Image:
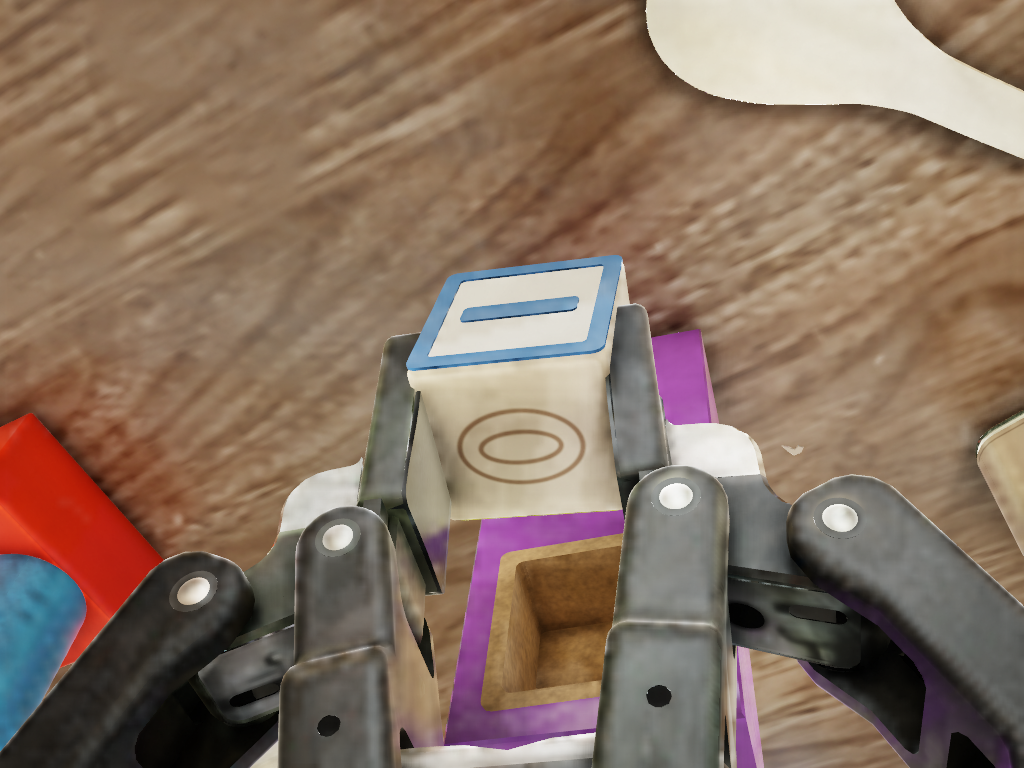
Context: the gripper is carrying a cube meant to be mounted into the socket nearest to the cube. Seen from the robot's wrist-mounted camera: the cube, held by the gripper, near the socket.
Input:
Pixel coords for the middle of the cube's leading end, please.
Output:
(551, 463)
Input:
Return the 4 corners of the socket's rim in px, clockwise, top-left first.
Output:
(516, 559), (680, 536), (689, 671), (500, 693)
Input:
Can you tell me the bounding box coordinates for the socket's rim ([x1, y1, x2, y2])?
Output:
[500, 536, 689, 693]
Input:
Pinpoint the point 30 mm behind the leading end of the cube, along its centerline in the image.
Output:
(516, 308)
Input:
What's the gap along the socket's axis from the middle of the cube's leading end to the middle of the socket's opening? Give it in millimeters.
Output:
24 mm
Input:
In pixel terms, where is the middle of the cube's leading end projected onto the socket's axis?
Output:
(563, 502)
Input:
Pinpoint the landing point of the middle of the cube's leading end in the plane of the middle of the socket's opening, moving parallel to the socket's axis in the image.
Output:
(583, 568)
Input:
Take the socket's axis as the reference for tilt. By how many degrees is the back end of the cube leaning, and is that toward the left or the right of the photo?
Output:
3.4°, toward the right.
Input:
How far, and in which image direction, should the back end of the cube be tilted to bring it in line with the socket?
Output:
3.4° to the left
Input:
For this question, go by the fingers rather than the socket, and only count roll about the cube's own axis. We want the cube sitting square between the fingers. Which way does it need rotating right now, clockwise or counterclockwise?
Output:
It needs rotating counterclockwise, by 8.2°.
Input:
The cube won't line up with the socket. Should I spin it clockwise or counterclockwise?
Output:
Spin it 5.1° counterclockwise.
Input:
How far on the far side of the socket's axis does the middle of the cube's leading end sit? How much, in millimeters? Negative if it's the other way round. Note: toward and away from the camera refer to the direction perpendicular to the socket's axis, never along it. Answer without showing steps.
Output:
11
